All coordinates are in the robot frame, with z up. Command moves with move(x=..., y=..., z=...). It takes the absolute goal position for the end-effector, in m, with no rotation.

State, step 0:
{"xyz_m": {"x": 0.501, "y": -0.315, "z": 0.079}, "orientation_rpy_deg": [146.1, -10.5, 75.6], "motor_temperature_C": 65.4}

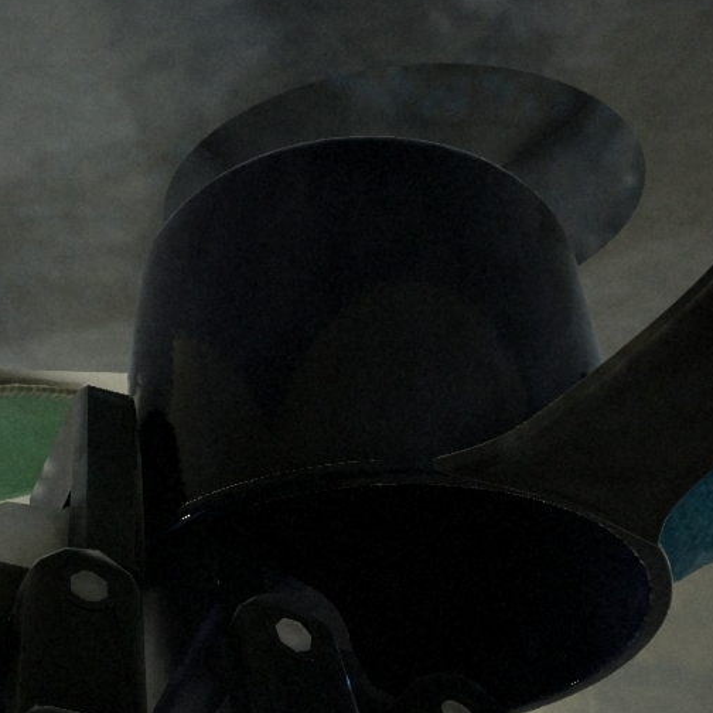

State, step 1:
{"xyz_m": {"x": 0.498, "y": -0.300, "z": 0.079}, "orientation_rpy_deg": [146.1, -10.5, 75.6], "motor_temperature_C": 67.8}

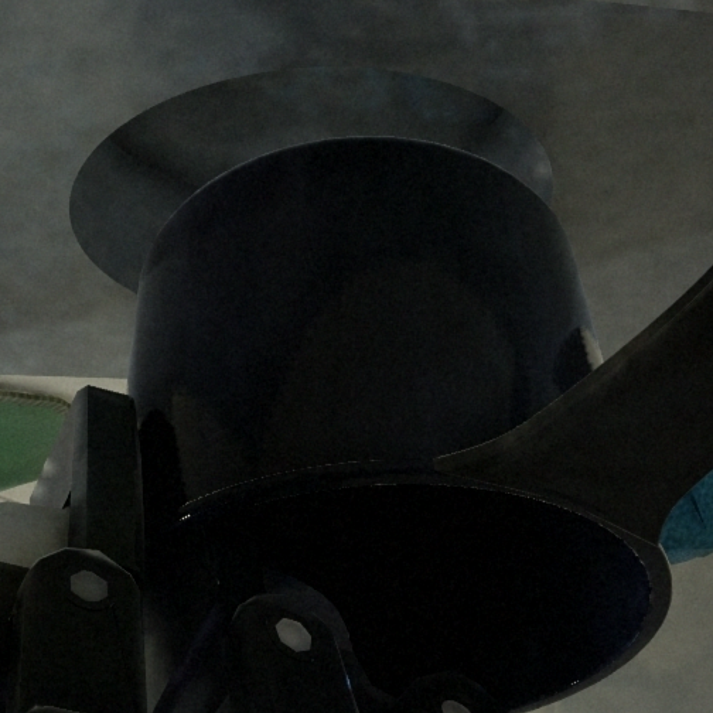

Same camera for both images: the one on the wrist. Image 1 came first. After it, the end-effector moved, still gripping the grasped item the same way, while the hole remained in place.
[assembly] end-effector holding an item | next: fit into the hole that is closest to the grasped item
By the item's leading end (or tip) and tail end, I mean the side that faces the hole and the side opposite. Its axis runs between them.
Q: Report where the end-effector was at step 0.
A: {"x": 0.501, "y": -0.315, "z": 0.079}

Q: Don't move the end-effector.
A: move(x=0.498, y=-0.300, z=0.079)
